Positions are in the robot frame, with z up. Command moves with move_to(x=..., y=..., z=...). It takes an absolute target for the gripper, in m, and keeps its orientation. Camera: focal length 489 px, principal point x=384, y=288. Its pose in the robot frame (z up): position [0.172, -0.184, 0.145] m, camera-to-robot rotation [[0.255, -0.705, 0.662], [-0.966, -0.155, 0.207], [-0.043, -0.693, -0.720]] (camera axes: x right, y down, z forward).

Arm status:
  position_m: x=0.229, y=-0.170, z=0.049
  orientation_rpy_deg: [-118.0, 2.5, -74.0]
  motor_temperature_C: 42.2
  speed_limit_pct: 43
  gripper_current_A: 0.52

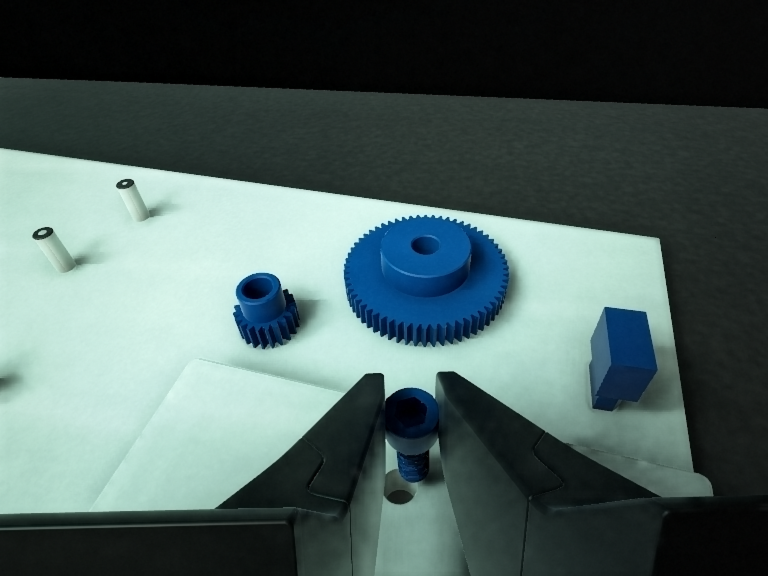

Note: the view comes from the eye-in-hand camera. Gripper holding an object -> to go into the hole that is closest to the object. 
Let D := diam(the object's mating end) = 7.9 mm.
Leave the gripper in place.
move_to(x=0.229, y=-0.170, z=0.049)

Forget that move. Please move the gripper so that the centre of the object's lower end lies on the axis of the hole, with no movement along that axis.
move_to(x=0.225, y=-0.167, z=0.049)
